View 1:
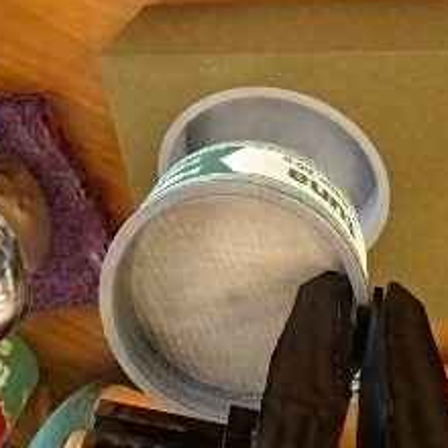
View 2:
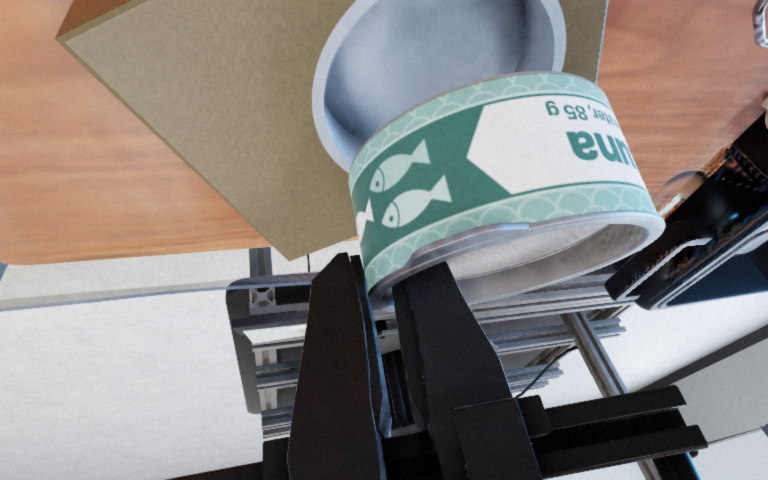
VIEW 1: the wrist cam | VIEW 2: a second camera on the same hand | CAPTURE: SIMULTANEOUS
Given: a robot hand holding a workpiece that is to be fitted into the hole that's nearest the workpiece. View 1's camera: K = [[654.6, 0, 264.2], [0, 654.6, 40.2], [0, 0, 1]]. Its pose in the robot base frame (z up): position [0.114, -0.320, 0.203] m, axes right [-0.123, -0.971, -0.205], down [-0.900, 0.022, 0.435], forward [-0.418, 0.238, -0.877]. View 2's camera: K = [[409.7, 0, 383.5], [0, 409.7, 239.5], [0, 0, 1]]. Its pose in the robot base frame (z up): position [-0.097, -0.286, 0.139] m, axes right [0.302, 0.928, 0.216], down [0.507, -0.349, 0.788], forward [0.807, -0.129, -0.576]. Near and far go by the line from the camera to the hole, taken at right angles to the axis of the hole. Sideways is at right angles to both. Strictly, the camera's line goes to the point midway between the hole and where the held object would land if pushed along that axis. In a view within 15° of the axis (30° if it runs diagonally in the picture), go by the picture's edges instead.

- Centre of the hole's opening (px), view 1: (270, 189)
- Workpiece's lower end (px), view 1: (250, 247)
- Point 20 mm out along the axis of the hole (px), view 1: (256, 233)
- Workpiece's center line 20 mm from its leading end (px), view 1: (239, 286)
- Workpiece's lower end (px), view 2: (470, 158)
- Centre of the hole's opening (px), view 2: (439, 99)
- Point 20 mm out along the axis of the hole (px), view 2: (461, 143)
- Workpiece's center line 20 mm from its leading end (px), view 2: (492, 229)
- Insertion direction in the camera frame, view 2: [-0.22, -0.79, 0.58]
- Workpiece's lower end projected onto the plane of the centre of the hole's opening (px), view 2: (441, 99)
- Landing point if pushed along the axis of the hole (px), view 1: (269, 189)
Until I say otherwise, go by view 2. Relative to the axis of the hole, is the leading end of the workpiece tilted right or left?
Right
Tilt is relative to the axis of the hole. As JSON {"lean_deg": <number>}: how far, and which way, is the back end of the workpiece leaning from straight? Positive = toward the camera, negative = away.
{"lean_deg": -14}
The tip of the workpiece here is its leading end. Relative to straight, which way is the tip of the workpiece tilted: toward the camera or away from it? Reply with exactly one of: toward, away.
toward
